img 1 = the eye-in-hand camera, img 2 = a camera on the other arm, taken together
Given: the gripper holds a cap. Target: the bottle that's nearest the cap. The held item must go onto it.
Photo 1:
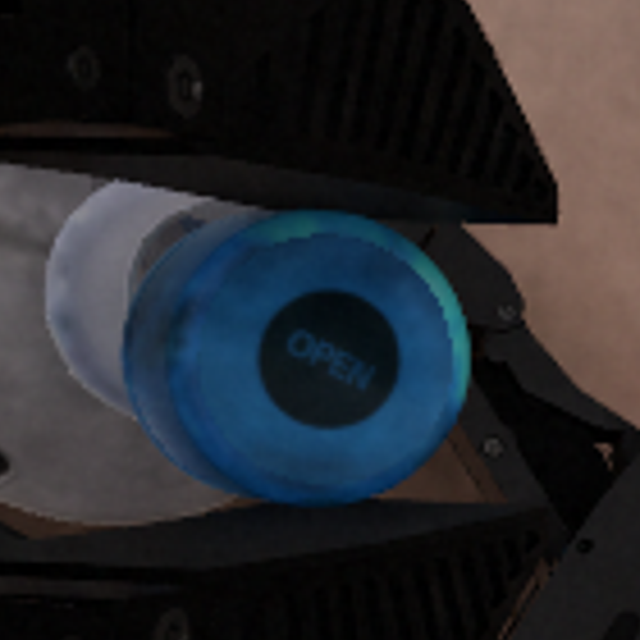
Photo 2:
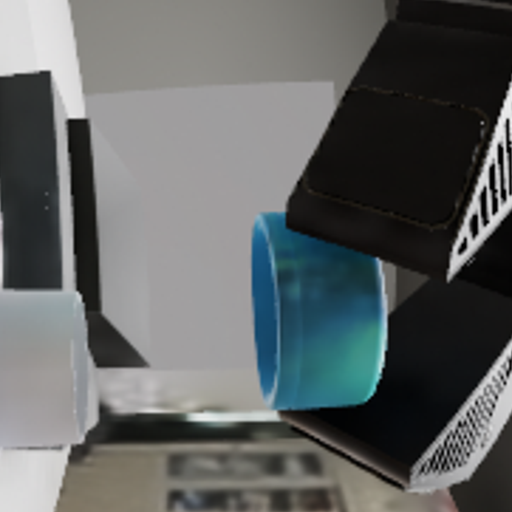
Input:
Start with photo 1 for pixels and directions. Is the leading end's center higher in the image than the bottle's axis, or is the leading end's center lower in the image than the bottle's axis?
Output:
Lower
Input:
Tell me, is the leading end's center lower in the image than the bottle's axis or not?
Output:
Yes
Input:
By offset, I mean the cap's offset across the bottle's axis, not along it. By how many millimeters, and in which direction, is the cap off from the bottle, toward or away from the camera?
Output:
4.8 mm toward the camera
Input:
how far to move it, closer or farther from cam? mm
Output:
farther, 4.8 mm
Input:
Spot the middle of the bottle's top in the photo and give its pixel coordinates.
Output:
(230, 296)
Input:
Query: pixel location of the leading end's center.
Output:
(276, 354)
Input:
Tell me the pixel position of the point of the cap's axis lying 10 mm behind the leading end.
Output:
(307, 357)
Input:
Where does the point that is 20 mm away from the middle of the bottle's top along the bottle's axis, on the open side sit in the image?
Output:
(287, 294)
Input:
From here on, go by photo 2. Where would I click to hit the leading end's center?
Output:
(264, 311)
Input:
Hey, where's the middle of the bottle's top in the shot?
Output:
(81, 367)
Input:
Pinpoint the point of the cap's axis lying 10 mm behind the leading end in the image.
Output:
(322, 308)
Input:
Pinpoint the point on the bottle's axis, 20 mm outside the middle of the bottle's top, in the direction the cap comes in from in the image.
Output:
(202, 365)
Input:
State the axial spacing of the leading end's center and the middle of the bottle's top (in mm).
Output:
30.5
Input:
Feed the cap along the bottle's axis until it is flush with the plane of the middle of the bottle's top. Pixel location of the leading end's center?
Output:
(80, 317)
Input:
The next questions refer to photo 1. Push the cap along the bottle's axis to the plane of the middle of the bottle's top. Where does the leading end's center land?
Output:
(190, 352)
